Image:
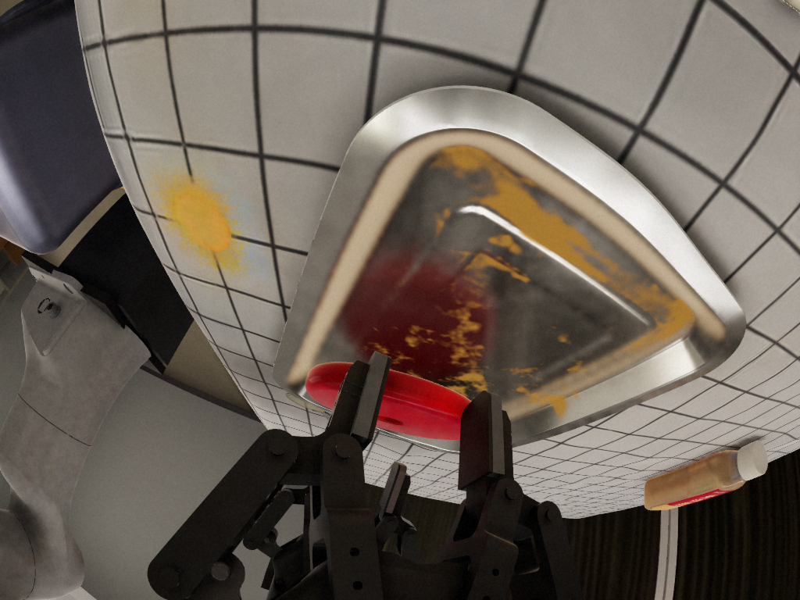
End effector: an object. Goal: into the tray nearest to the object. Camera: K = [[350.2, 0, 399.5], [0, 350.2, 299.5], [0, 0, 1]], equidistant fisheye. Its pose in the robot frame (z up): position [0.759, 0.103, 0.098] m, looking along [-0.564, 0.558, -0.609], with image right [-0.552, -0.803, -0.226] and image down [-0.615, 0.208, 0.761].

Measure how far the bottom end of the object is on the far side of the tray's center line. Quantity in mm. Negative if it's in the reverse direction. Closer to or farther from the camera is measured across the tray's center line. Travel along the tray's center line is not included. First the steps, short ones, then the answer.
Leading end at [395, 395], tray at [458, 385]
Gap along the axis ≈ 6.9 mm
Pushed straight in, it lands at [398, 384]
Its miss has a component of 11.1 px further from the camera
Scale that way ≈ 0.77 px/mm
Offset = 11.1 / 0.77 = 14.4 mm
So: 14.4
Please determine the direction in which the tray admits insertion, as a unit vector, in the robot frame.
[0.00, 0.00, -1.00]
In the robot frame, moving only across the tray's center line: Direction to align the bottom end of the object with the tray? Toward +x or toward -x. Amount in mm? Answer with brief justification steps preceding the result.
Move to the right ≈ 32.0 mm, along [-0.58, -0.81, 0.00]
Move further from the camera ≈ -14.3 mm, along [-0.81, 0.58, 0.00]
x: 32.0 × -0.58 + -14.3 × -0.81 = -7.0 mm
So: -x, 7.0 mm
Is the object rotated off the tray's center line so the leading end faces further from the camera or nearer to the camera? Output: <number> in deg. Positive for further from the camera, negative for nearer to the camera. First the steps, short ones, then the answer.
Leading end at [395, 395]
10 mm back along its center line: [390, 412]
If it were straight, that would be at [391, 411]
The difference has a component of 0.9 px further from the camera
At about 0.62 px/mm, that's 0.9 / 0.62 = 1.5 mm
Its back end leans asin(1.5 / 10) = 9° that way, so its leading end points nearer to the camera
So: -9
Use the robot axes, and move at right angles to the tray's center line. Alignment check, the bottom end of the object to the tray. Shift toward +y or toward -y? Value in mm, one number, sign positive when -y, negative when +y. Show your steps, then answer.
Move to the right ≈ 32.0 mm, along [-0.58, -0.81, 0.00]
Move further from the camera ≈ -14.3 mm, along [-0.81, 0.58, 0.00]
y: 32.0 × -0.81 + -14.3 × 0.58 = -34.2 mm
So: 34.2
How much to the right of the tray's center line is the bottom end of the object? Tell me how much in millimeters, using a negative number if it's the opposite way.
-32.0
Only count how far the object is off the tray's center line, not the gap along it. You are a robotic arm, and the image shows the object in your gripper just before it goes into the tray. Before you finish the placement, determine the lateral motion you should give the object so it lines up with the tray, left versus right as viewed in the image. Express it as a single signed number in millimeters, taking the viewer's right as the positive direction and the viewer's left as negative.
+32.0 mm
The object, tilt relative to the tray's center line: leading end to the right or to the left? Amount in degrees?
right, 1°
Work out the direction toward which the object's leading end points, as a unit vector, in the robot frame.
[0.11, -0.11, -0.99]
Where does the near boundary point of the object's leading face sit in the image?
[392, 367]
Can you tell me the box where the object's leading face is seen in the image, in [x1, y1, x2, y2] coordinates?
[313, 359, 480, 420]
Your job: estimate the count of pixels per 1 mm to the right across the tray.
1.9
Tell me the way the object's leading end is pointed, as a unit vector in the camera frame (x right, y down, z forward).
[0.25, -0.84, 0.48]
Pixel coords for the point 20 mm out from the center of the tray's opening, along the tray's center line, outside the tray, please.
[452, 420]
